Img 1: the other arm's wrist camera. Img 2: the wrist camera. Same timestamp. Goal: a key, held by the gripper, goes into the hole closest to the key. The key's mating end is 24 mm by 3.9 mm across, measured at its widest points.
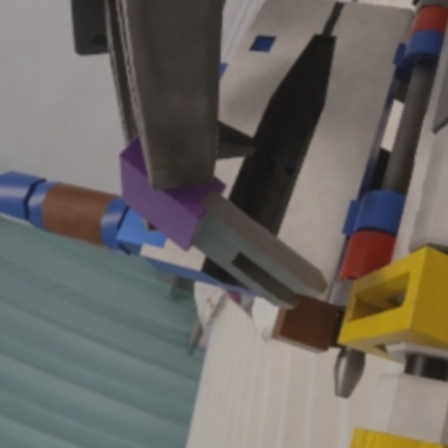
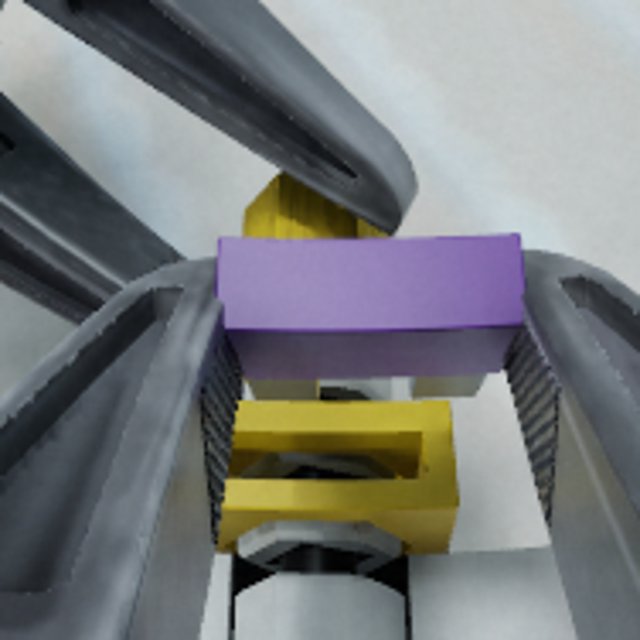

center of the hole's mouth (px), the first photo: (376, 299)
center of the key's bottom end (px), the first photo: (307, 299)
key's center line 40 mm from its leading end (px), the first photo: (143, 173)
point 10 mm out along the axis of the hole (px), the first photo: (329, 281)
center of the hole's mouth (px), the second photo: (317, 456)
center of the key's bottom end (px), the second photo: (364, 389)
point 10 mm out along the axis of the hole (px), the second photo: (316, 421)
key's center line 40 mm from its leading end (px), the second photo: (370, 292)
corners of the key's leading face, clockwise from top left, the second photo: (261, 378), (465, 375), (467, 397), (261, 400)
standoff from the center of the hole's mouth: 1.18 cm
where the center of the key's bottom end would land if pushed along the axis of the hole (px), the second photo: (362, 432)
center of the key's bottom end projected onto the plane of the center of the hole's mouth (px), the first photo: (361, 318)
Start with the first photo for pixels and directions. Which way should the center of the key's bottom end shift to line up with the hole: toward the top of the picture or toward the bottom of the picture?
up
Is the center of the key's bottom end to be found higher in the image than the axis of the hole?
no
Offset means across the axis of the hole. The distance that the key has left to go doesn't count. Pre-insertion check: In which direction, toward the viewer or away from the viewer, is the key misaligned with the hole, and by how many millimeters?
Away from the viewer, 4.2 mm
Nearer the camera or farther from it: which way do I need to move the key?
Nearer the camera.
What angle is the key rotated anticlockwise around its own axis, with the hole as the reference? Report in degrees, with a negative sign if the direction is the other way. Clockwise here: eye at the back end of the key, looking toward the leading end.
0
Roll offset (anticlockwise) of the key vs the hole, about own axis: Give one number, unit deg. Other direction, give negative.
0
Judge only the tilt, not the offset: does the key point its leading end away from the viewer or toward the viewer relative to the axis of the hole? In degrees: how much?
toward, 4°
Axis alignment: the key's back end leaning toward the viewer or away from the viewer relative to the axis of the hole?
away
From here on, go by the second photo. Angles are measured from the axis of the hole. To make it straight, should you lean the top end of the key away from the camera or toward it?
away
